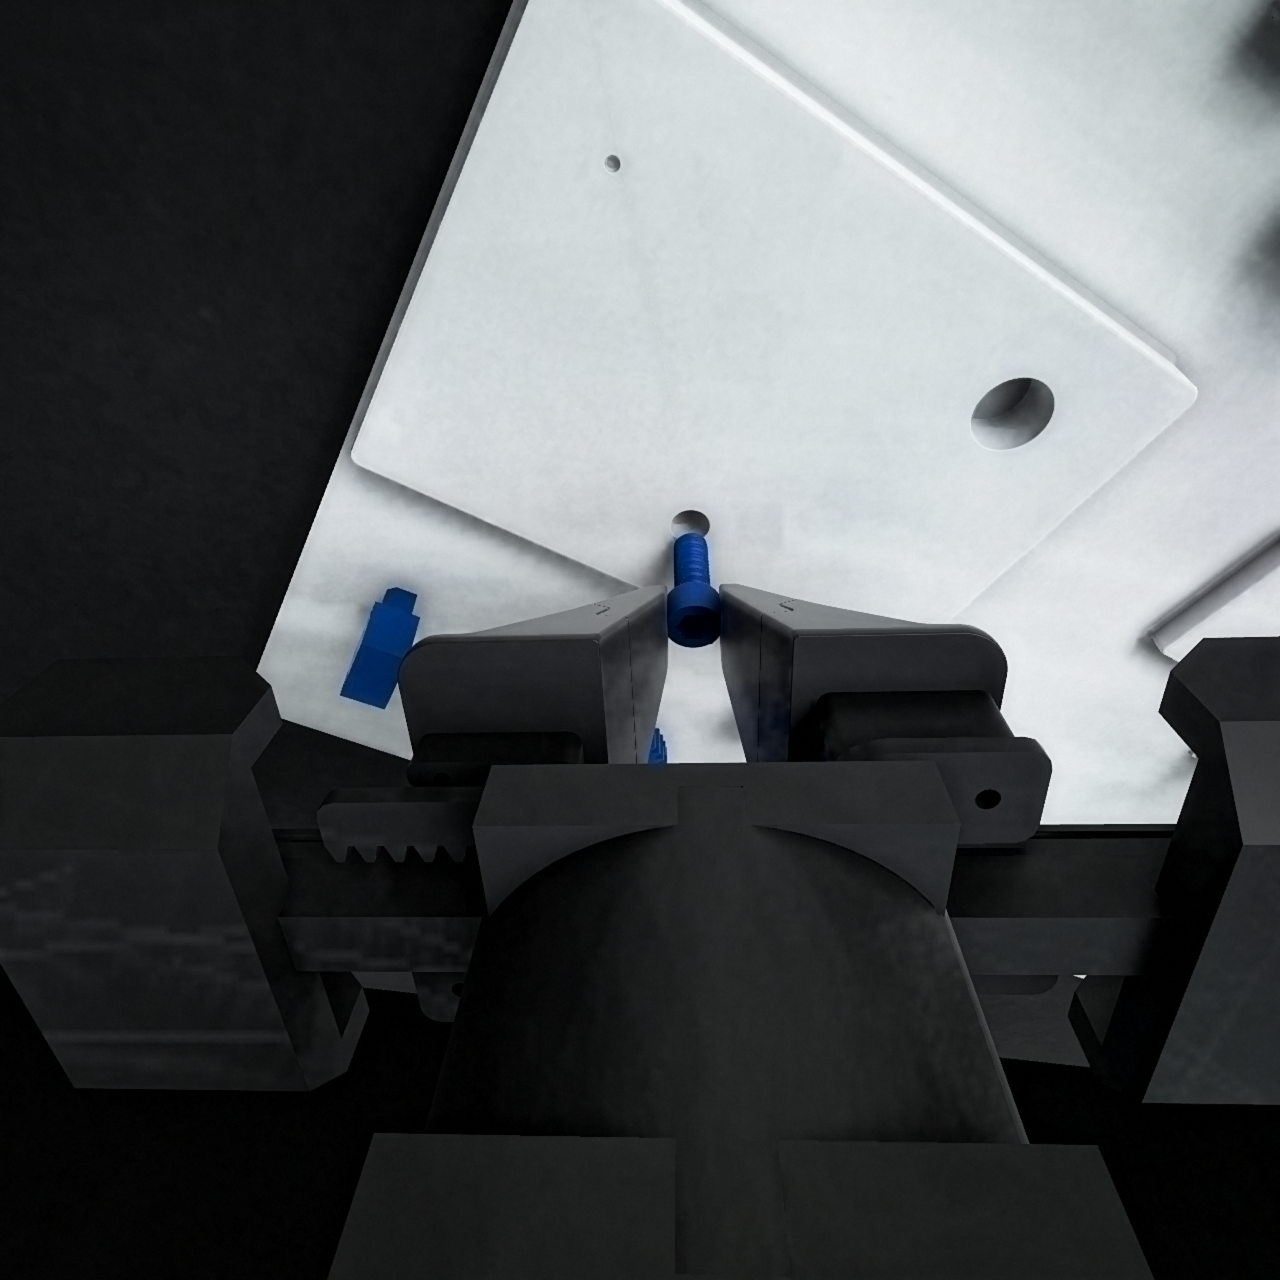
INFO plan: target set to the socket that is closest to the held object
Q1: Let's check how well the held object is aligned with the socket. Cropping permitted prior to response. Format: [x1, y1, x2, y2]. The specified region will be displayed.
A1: [600, 490, 770, 660]
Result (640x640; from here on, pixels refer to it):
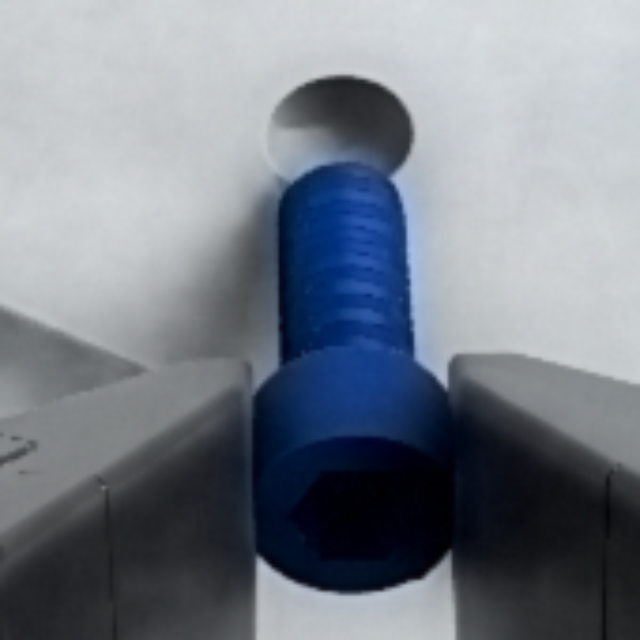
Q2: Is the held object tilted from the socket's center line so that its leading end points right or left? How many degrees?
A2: 1° right
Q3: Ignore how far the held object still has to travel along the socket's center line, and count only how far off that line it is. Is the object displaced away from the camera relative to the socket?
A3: Yes
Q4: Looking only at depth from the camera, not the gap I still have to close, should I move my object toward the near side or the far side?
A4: Toward the near side.
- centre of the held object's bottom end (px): (340, 213)
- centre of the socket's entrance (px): (338, 138)
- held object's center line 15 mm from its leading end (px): (347, 367)
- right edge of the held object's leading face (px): (405, 208)
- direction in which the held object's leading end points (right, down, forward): [0.02, -0.69, 0.72]
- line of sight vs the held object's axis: 37°
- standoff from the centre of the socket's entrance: 1.9 mm
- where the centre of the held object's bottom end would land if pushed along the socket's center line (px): (339, 194)
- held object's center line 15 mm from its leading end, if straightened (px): (352, 367)
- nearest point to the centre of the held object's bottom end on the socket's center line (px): (340, 156)
